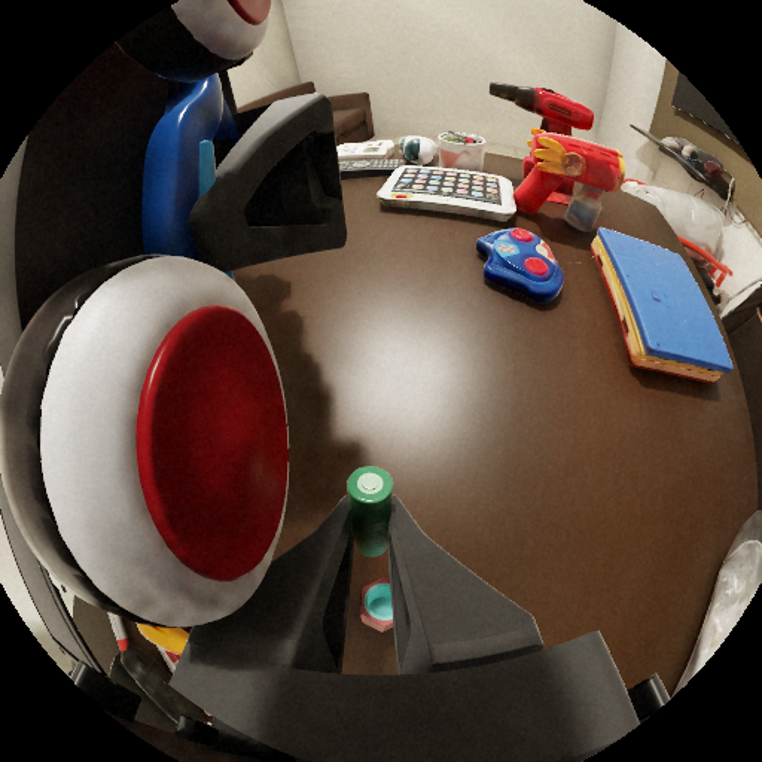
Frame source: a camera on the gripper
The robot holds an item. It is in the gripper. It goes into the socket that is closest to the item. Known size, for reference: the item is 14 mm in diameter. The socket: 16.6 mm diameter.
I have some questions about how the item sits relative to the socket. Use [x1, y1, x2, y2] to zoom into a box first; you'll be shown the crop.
[280, 480, 450, 650]
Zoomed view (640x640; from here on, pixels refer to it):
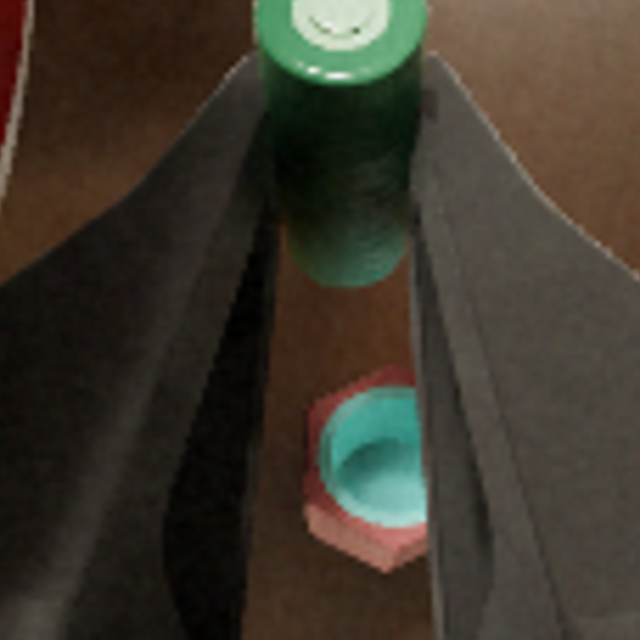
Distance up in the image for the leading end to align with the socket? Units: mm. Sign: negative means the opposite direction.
-21
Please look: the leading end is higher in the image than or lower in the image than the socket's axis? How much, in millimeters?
higher, 21 mm
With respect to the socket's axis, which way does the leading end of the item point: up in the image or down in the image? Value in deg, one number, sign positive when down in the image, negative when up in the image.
-0.2
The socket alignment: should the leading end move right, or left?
right
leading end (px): [346, 235]
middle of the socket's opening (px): [396, 455]
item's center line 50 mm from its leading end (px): [340, 4]
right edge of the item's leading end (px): [407, 235]
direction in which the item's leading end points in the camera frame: [-0.02, 0.80, 0.60]
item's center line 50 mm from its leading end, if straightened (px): [350, 3]
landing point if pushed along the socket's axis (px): [345, 310]
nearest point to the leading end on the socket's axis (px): [408, 407]
